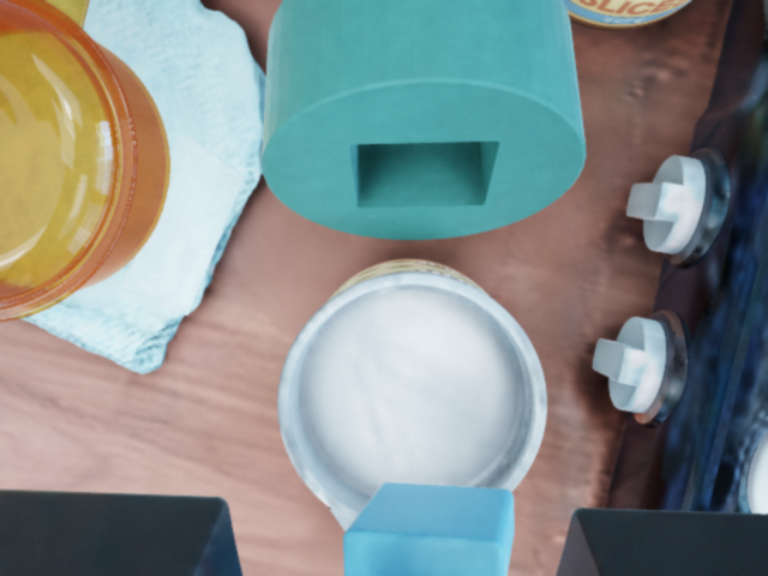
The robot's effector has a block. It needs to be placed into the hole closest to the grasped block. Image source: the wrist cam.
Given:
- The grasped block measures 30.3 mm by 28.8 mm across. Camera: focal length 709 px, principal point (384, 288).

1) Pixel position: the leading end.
(433, 507)

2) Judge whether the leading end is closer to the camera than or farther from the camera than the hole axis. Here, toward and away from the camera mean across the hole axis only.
Farther

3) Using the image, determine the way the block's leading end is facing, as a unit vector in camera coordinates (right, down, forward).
[-0.03, -1.00, -0.06]

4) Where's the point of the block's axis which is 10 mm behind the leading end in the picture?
(434, 555)

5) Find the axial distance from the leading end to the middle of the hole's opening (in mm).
70.6

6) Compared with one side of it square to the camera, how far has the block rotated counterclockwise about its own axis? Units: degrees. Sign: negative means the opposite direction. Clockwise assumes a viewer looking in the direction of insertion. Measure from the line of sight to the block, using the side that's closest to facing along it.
11

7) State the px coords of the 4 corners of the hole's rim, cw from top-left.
(349, 144), (500, 141), (484, 205), (357, 208)

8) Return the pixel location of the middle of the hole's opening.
(422, 177)

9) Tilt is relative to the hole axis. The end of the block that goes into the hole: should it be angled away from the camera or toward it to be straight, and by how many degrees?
Away from the camera, 23°

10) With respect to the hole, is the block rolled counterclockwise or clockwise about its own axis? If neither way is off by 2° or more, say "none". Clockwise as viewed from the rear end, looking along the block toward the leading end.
Counterclockwise
